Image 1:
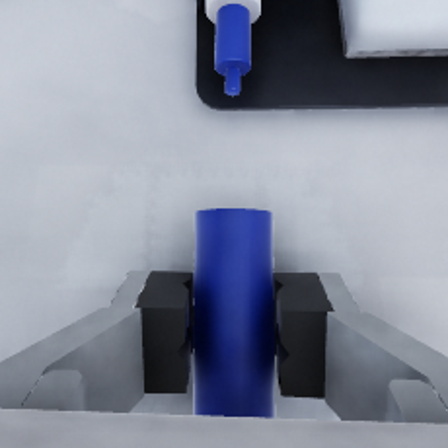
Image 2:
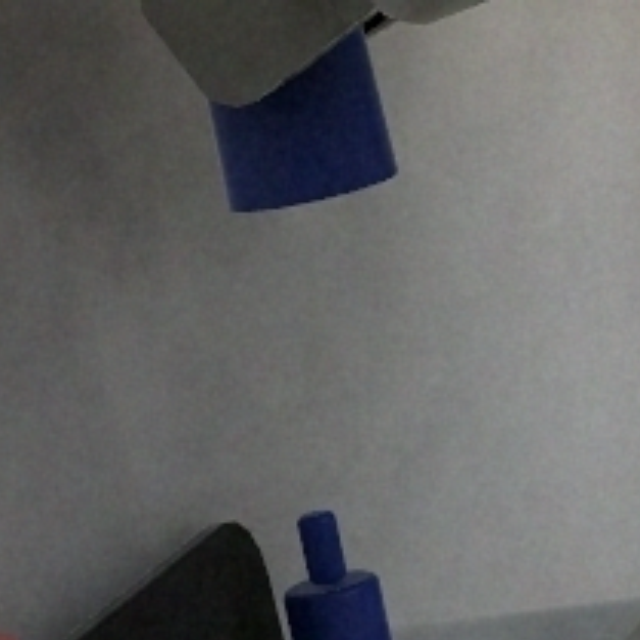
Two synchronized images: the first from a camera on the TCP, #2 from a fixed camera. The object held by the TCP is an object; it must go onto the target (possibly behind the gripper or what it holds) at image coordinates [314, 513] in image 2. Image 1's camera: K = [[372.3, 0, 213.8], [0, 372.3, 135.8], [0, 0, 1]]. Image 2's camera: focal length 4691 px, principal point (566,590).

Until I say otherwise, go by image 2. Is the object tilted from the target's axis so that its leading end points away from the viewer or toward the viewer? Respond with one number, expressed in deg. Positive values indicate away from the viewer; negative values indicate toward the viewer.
0
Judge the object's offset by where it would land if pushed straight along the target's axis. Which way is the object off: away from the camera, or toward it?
toward
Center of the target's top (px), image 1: (232,93)
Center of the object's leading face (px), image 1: (233,213)
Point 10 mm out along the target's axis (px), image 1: (232,125)
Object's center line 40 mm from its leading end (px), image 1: (234,407)
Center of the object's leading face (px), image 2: (313,189)
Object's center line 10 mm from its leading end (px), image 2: (293,100)
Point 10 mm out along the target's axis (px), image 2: (294,426)
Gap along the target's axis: 35.5 mm
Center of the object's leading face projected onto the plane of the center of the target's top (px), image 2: (386,502)
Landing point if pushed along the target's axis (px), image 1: (232,80)
